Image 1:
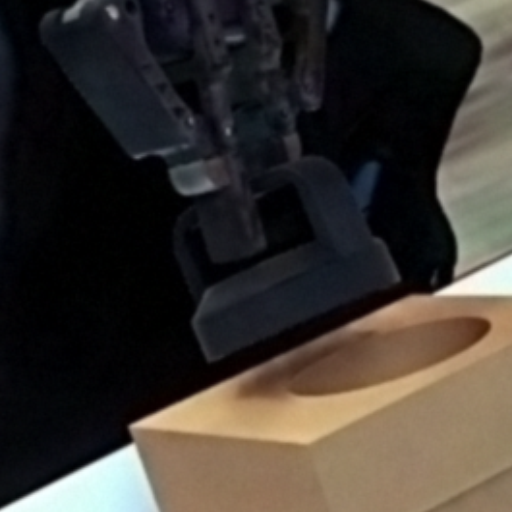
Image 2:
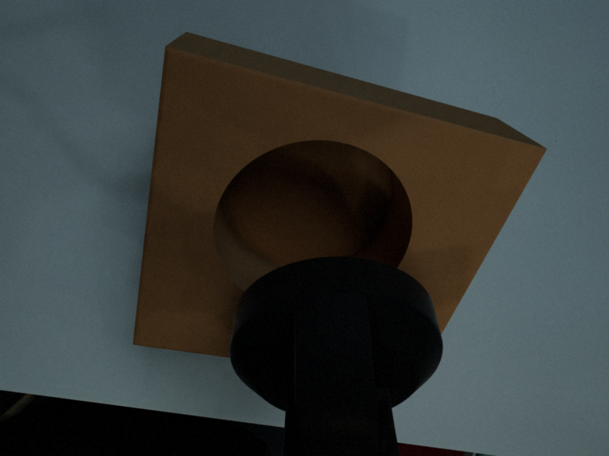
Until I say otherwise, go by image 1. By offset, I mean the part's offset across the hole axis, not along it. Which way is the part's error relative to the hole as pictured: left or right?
Left

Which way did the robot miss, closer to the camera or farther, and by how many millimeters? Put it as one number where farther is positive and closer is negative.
+15.9 mm

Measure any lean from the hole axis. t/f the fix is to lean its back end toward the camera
true

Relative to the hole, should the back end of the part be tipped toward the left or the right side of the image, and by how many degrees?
Toward the right side, 5 degrees

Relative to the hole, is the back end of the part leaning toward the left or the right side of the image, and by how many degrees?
Toward the left side, 5 degrees
